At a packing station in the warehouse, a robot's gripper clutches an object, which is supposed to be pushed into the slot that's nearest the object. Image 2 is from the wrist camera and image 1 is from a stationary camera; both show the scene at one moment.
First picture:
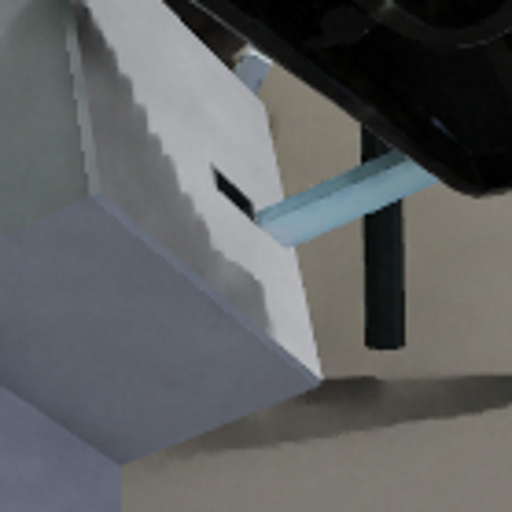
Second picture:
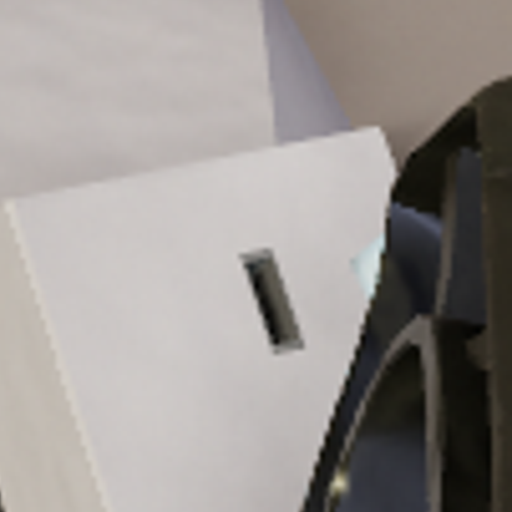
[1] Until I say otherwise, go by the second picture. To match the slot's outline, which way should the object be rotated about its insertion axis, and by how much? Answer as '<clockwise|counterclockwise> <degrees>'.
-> clockwise 7
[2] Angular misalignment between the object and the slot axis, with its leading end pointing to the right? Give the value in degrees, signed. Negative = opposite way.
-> 0
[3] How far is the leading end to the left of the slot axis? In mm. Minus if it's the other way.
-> -5.5
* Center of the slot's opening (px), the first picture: x=234, y=195
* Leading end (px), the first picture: x=269, y=231
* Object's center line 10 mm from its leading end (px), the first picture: x=398, y=174
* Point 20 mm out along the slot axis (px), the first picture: x=489, y=81
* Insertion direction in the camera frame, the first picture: [-0.85, 0.39, 0.36]
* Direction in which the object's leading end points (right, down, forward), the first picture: [-0.84, 0.40, 0.36]
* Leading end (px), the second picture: x=373, y=293
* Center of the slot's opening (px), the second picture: x=272, y=301
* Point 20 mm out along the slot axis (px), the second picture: x=404, y=180
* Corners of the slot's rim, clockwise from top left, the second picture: x=244, y=262, x=271, y=256, x=300, y=339, x=273, y=345
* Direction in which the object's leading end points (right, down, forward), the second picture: [-0.40, 0.33, 0.85]
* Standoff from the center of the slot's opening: 2.7 mm
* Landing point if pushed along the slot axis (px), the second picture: x=356, y=308
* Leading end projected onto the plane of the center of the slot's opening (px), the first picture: x=235, y=246
